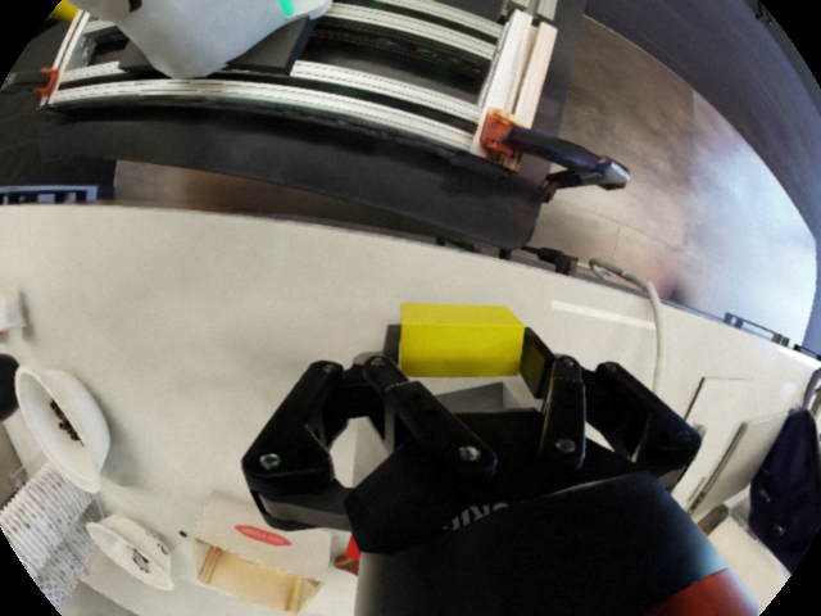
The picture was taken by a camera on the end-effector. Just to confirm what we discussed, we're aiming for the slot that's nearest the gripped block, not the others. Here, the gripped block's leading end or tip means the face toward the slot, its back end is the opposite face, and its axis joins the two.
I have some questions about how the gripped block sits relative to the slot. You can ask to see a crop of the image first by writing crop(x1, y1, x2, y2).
crop(320, 250, 550, 480)
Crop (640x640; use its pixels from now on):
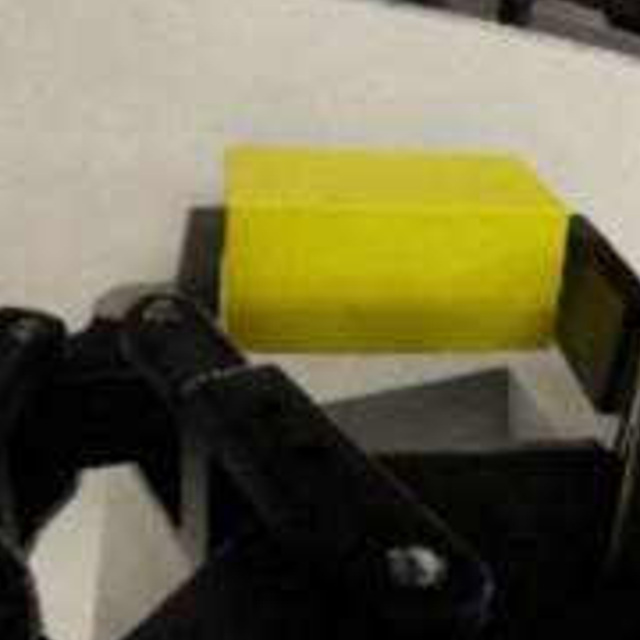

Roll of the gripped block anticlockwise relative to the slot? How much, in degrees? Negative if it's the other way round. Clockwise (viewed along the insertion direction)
-4

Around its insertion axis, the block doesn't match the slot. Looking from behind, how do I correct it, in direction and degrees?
Counter-clockwise by 4°

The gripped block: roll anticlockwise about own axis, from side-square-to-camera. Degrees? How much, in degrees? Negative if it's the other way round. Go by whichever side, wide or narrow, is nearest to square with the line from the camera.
12

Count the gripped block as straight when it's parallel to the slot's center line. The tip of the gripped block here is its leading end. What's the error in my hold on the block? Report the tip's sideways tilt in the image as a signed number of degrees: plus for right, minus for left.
-11°

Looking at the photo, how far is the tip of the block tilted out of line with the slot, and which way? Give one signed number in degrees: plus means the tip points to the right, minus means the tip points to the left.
-11°

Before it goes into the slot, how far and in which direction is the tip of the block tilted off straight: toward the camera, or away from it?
2° away from the camera

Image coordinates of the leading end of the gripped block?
(381, 317)

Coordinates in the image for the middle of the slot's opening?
(391, 429)

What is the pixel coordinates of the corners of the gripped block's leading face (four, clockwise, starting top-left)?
(224, 280), (510, 283), (551, 354), (222, 354)

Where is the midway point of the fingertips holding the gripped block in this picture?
(384, 245)

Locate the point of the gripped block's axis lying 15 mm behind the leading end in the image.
(388, 247)

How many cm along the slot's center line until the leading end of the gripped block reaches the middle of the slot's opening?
2.62 cm

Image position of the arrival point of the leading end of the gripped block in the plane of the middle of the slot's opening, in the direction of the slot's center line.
(391, 428)

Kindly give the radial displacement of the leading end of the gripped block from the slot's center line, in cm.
0.01
